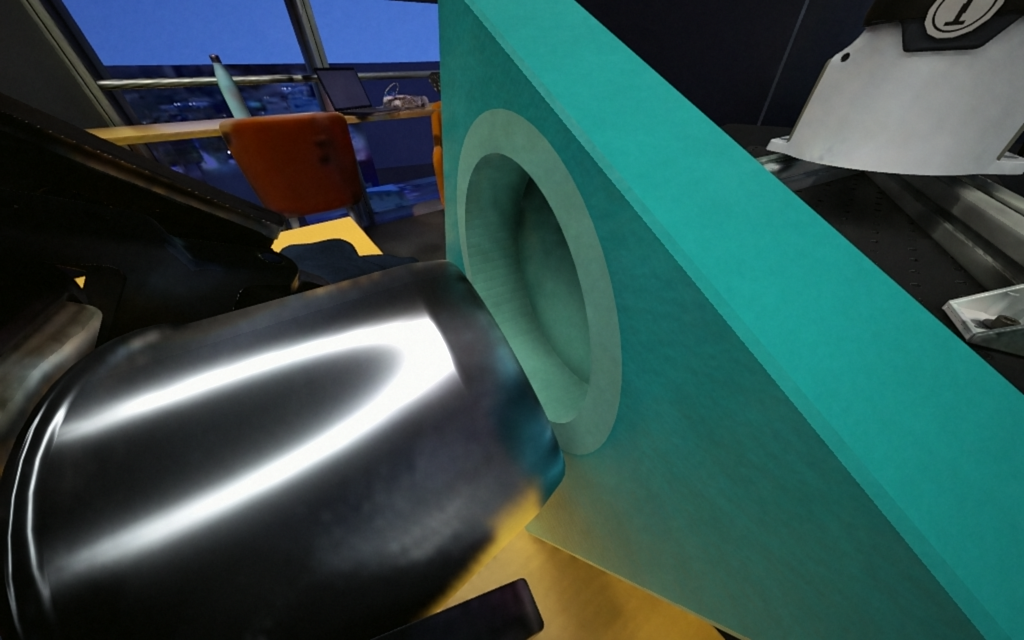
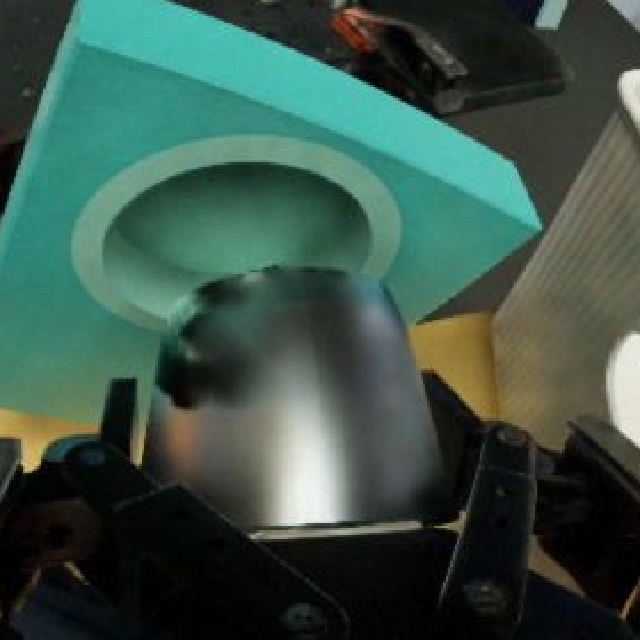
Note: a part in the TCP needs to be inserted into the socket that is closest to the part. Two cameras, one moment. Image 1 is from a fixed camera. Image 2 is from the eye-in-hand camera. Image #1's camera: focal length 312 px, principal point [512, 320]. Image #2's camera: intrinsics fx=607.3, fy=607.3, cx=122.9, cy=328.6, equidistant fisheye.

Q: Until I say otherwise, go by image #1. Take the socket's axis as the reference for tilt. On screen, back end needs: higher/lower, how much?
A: Higher, 10°

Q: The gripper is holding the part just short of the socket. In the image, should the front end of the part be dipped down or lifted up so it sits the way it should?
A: down

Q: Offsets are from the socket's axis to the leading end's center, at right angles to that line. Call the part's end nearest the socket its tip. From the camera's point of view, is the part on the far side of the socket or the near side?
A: The near side

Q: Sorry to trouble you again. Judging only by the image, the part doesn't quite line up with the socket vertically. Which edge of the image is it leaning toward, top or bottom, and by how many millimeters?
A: Bottom, 15.2 mm

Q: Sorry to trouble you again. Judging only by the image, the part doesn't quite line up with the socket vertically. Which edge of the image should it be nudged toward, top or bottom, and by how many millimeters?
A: Top, 15.2 mm

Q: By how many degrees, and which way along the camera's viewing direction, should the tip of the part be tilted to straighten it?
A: 9° away from the camera
